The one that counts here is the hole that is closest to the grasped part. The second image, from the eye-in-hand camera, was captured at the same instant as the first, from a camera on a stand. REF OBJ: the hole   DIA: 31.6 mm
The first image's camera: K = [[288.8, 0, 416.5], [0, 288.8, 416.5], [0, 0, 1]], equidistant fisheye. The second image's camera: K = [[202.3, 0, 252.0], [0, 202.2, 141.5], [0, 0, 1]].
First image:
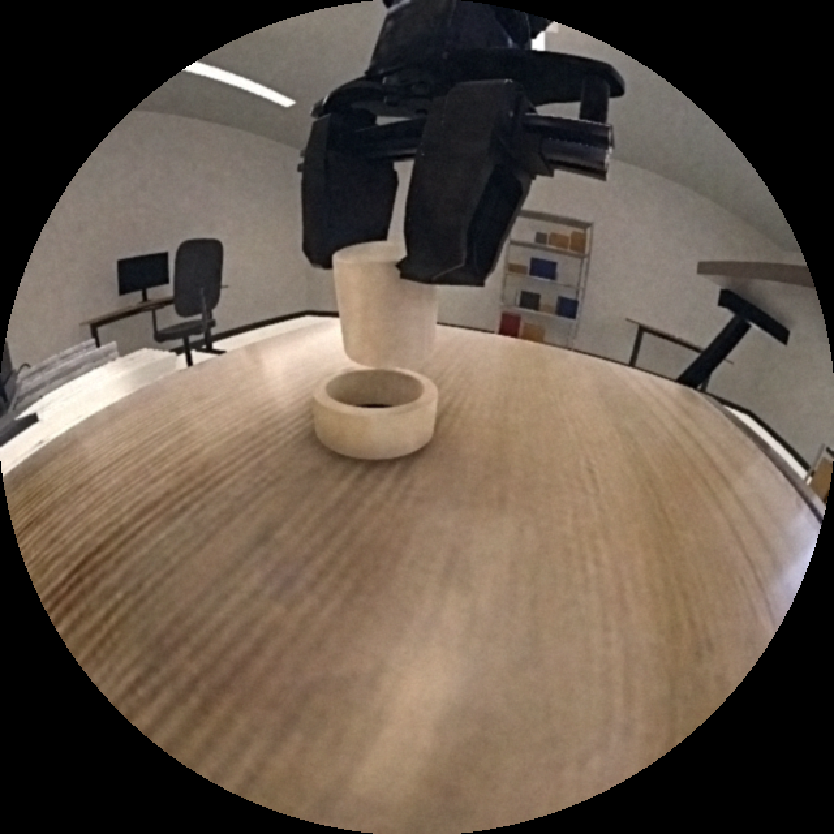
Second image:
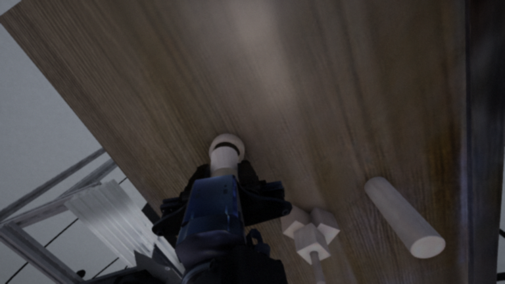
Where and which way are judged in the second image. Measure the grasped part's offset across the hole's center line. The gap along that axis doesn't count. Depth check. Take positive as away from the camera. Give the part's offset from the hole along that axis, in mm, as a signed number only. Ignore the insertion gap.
-5.0
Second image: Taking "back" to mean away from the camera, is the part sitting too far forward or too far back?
too far forward
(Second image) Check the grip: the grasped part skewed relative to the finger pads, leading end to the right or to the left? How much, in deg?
0 deg
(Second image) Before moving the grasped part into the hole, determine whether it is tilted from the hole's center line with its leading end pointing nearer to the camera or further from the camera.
Nearer
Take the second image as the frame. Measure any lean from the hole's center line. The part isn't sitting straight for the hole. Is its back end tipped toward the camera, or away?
Away
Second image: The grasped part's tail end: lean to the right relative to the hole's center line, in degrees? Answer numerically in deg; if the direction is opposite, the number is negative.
13
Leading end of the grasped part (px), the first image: (389, 342)
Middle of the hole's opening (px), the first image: (374, 384)
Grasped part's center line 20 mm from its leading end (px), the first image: (387, 283)
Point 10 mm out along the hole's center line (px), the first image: (375, 355)
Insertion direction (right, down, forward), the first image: [-0.07, 0.88, 0.47]
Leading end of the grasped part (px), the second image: (224, 156)
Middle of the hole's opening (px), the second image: (226, 154)
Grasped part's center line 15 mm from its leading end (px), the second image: (224, 166)
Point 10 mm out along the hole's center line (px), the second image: (224, 158)
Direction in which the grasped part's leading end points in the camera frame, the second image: [-0.13, -0.63, 0.77]
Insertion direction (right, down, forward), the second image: [0.03, -0.42, 0.91]
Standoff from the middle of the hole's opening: 13.4 mm
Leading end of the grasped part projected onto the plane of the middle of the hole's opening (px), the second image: (226, 150)
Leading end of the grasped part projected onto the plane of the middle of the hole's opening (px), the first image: (387, 381)
